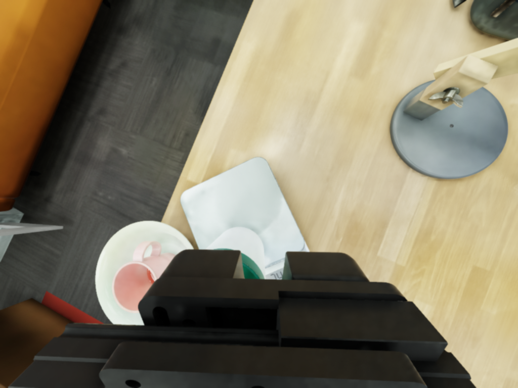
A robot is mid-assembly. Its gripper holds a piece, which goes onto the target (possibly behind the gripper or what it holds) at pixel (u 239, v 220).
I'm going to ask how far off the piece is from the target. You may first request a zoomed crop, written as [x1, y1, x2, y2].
[120, 60, 430, 370]
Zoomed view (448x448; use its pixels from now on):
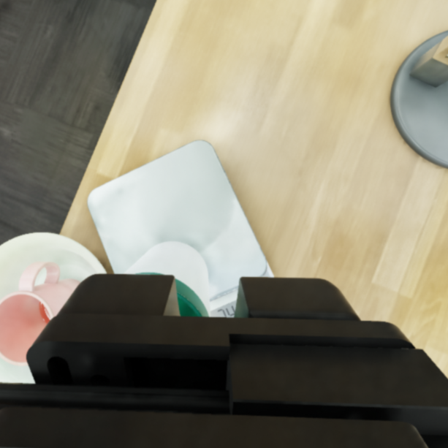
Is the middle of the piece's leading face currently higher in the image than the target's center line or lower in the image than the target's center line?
lower
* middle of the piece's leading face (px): [173, 275]
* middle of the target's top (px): [172, 232]
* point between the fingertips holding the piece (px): [206, 323]
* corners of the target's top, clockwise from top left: [81, 194], [207, 133], [273, 274], [137, 332]
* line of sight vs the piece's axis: 24°
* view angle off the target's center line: 14°
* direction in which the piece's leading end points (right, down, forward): [0.05, -0.06, 1.00]
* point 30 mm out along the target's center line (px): [165, 235]
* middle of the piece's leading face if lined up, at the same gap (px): [168, 233]
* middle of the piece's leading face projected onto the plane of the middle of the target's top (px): [176, 270]
